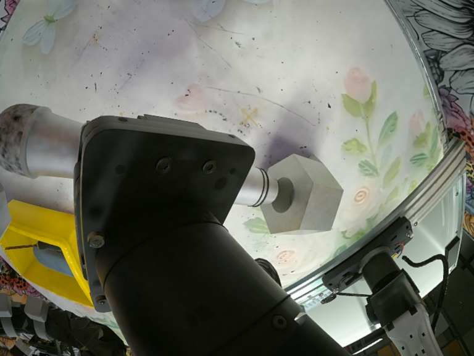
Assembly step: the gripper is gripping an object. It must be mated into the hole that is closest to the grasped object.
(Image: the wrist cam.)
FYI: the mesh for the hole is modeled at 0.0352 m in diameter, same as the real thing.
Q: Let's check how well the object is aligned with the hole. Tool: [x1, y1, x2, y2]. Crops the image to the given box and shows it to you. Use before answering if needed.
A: [210, 140, 310, 240]
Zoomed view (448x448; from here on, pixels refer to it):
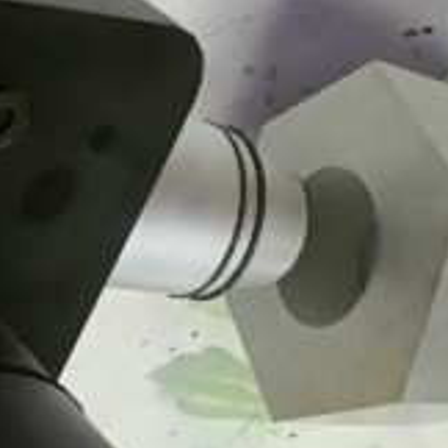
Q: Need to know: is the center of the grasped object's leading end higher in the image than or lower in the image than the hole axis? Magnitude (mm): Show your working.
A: Leading end at (273, 225), hole at (323, 246)
Gap along the axis ≈ 15.5 mm
Pushed straight in, it lands at (331, 235)
Its miss has a component of 12.0 px up in the image
Scale that way ≈ 4.67 px/mm
Offset = 12.0 / 4.67 = 2.6 mm
Final answer: 2.6 mm higher
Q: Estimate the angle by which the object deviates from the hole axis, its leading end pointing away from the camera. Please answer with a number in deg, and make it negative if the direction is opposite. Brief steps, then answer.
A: If it were straight, the object would be seen about 55° from end-on
It's seen about 52° from end-on
Its back end leans 55 - 52 = 3° closer to the camera, so its leading end points farther from the camera
Final answer: +3
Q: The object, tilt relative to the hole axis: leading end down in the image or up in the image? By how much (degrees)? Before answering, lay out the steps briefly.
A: Leading end at (273, 225)
20 mm back along its center line: (194, 209)
If it were straight, that would be at (191, 210)
The difference has a component of 0.9 px up in the image
At about 5.18 px/mm, that's 0.9 / 5.18 = 0.2 mm
Its back end leans asin(0.2 / 20) = 1° that way, so its leading end points down in the image
Final answer: 1° down
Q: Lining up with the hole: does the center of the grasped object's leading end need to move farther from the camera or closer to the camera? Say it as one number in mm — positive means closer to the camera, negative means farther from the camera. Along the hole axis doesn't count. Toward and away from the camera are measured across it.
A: -2.2
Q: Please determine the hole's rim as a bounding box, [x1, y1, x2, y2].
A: [274, 166, 377, 328]
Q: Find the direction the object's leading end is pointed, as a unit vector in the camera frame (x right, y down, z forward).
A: [0.86, 0.18, 0.48]
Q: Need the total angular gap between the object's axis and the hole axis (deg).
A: 3
